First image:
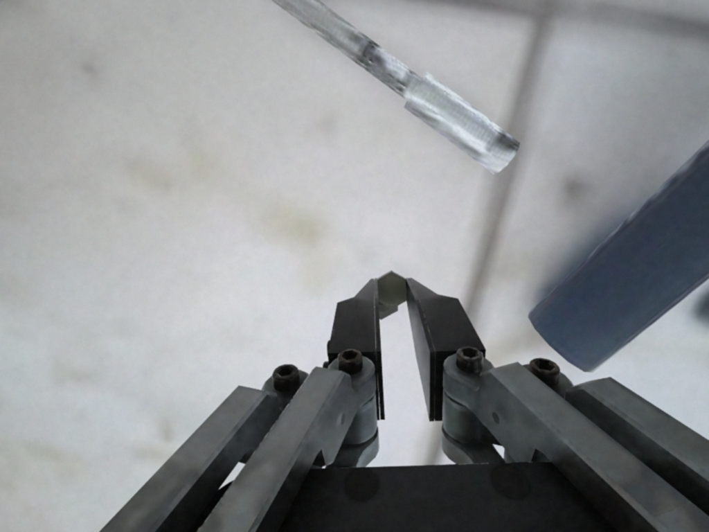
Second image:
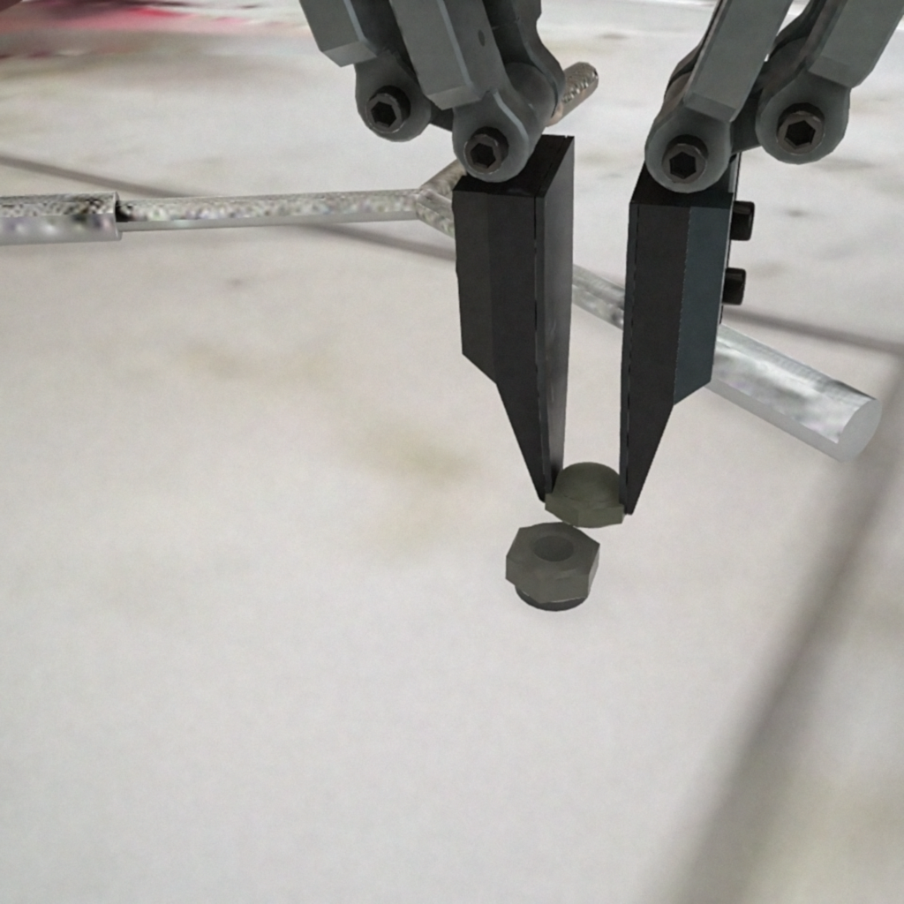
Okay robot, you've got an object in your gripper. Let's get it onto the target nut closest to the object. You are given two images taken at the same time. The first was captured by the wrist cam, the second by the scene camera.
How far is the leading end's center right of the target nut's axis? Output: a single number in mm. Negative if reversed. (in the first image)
+5.0

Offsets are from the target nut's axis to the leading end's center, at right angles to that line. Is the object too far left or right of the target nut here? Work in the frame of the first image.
right

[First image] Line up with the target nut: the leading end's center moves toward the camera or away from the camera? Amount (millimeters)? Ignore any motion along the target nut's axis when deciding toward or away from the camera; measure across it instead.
away, 6.6 mm

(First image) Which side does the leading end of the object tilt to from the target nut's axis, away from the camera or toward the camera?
away

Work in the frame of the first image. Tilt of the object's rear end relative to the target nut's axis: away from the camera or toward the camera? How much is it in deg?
toward, 7 deg
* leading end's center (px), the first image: (391, 288)
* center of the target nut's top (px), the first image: (381, 302)
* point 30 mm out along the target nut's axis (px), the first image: (386, 336)
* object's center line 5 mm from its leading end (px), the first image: (391, 291)
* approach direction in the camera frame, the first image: [0.02, -0.27, 0.96]
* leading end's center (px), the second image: (587, 510)
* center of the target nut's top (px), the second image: (554, 545)
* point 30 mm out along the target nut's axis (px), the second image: (562, 389)
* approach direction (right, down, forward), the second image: [0.01, 0.83, 0.56]
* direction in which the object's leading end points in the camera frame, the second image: [-0.01, 0.89, 0.45]
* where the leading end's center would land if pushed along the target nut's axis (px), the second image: (586, 524)
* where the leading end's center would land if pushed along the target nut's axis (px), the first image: (390, 285)
